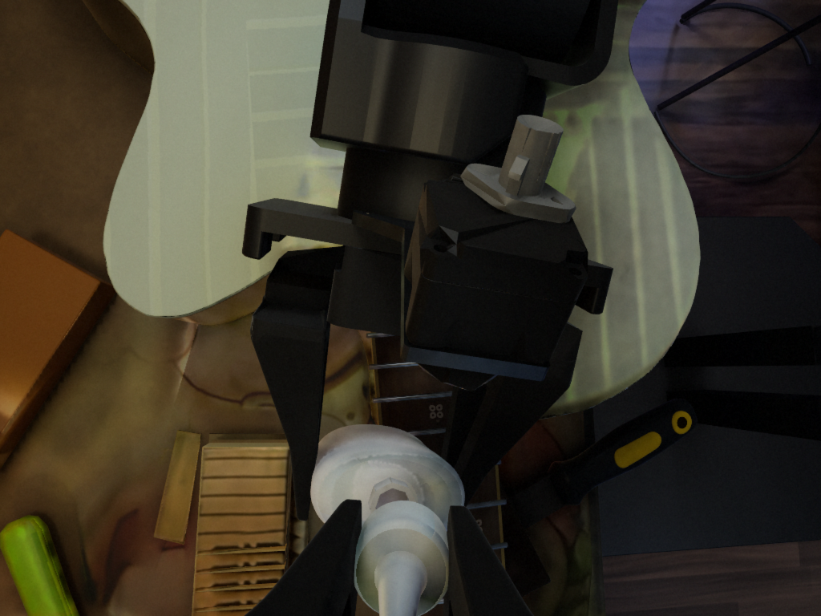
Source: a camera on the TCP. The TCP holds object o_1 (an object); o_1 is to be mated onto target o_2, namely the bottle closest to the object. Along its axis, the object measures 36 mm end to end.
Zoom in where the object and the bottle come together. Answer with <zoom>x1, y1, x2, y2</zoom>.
<zoom>310, 386, 540, 616</zoom>
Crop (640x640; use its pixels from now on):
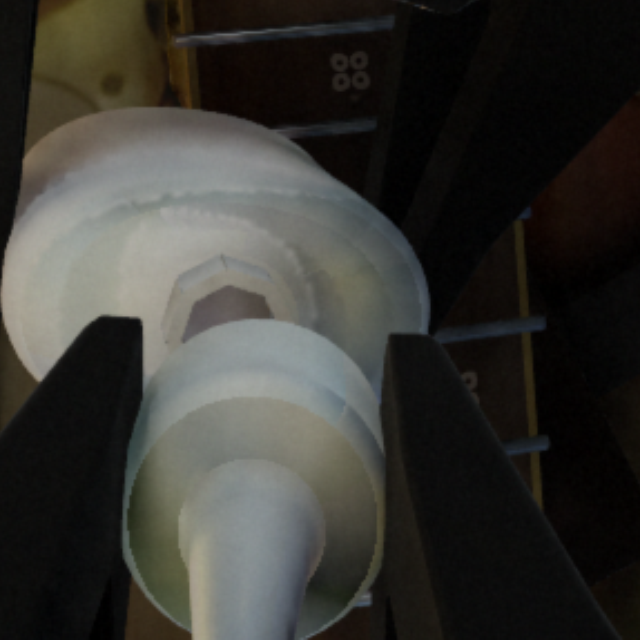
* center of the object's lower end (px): (258, 446)
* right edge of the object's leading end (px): (386, 449)
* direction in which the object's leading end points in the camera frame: [0.02, 0.01, 1.00]
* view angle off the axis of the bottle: 13°
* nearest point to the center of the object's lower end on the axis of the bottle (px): (315, 514)
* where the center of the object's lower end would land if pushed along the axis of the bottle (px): (193, 289)
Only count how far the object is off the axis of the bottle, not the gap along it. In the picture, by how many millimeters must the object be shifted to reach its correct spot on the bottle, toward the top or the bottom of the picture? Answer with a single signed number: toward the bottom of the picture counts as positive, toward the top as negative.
+4.3 mm
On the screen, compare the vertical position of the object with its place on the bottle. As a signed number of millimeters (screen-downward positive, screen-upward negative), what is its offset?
-4.3 mm
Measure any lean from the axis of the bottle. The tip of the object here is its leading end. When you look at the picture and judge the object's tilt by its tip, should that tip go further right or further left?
The tip should go further left.
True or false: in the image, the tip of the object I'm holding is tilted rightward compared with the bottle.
True
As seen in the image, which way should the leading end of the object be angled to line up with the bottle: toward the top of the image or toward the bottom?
bottom
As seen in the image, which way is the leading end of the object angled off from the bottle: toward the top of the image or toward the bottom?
top
